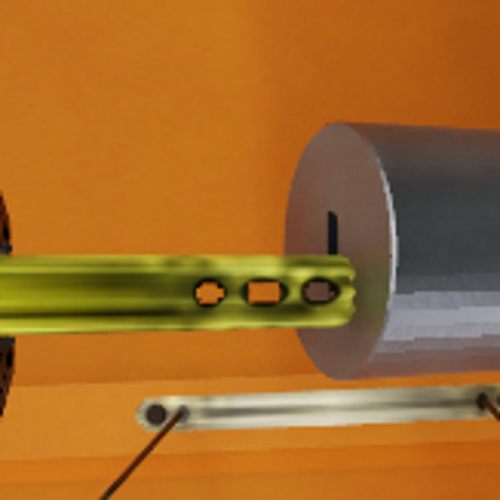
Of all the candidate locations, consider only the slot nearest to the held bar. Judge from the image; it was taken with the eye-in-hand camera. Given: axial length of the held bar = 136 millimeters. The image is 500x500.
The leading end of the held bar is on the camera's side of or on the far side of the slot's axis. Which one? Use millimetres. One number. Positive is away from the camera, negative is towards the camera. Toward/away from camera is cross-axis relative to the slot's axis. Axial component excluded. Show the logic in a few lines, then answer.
Leading end at (353, 291), slot at (332, 251)
Gap along the axis ≈ 0.6 mm
Pushed straight in, it lands at (356, 291)
Its miss has a component of 23.0 px towards the camera
Scale that way ≈ 2.21 px/mm
Offset = 23.0 / 2.21 = 10.4 mm
So: -10.4

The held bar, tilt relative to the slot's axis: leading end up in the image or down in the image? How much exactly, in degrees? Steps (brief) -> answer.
Leading end at (353, 291)
50 mm back along its center line: (88, 294)
If it were straight, that would be at (89, 297)
The difference has a component of 2.8 px up in the image
At about 5.84 px/mm, that's 2.8 / 5.84 = 0.5 mm
Its tail end leans asin(0.5 / 50) = 1° that way, so its leading end points down in the image
So: 1 deg down

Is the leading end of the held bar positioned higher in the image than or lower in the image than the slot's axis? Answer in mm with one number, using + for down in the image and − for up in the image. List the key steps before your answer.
Leading end at (353, 291), slot at (332, 251)
Gap along the axis ≈ 0.6 mm
Pushed straight in, it lands at (356, 291)
Its miss has a component of 39.9 px down in the image
Scale that way ≈ 5.12 px/mm
Offset = 39.9 / 5.12 = 7.8 mm
So: +7.8
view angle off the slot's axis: 65 deg
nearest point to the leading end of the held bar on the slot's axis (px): (330, 251)
